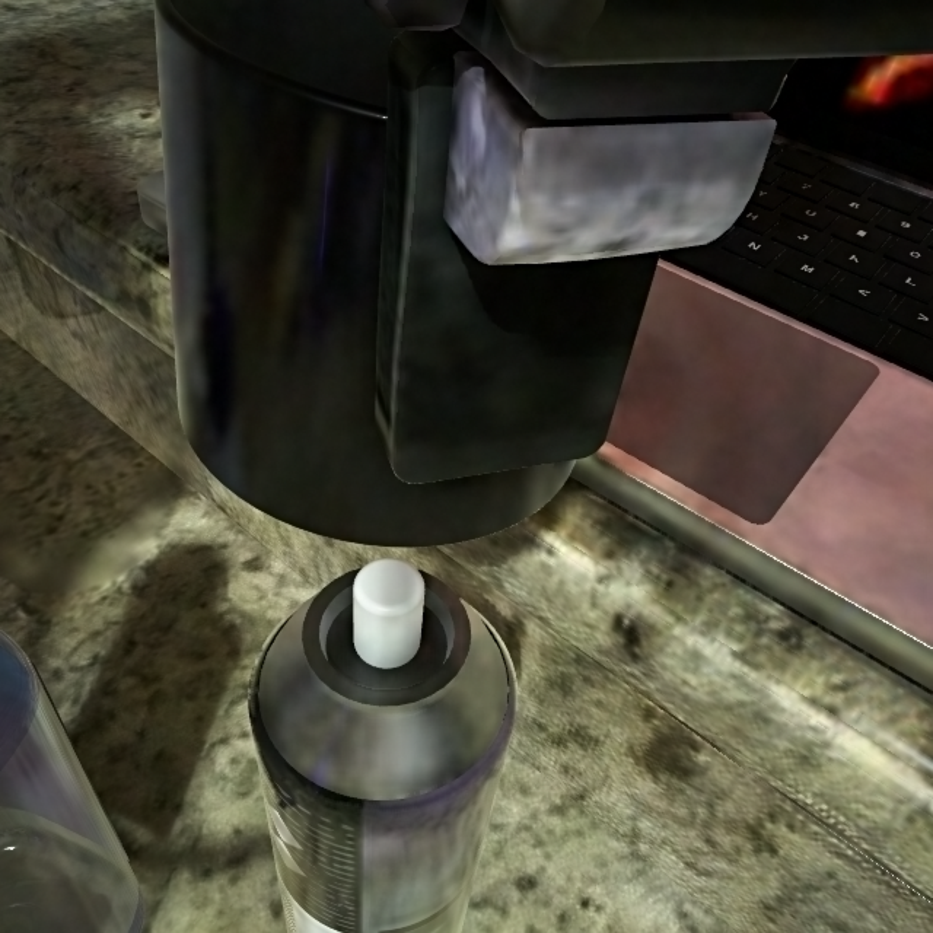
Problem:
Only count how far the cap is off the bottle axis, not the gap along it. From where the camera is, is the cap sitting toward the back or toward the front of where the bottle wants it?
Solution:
front

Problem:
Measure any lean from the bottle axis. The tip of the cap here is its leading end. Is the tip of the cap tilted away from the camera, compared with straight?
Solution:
No

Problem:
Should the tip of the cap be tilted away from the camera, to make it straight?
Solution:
Yes

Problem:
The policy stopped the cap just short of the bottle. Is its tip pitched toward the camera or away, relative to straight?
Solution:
Its tip is pitched toward the camera.

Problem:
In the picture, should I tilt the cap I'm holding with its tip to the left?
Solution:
No

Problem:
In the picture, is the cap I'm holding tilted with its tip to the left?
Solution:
Yes

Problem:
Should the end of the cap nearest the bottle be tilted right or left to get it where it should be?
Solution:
right

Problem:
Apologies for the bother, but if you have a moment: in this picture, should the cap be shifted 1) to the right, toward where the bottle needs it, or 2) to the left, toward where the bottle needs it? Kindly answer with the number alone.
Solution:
1

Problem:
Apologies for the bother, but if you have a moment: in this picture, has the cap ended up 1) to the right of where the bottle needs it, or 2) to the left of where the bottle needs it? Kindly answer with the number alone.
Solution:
2
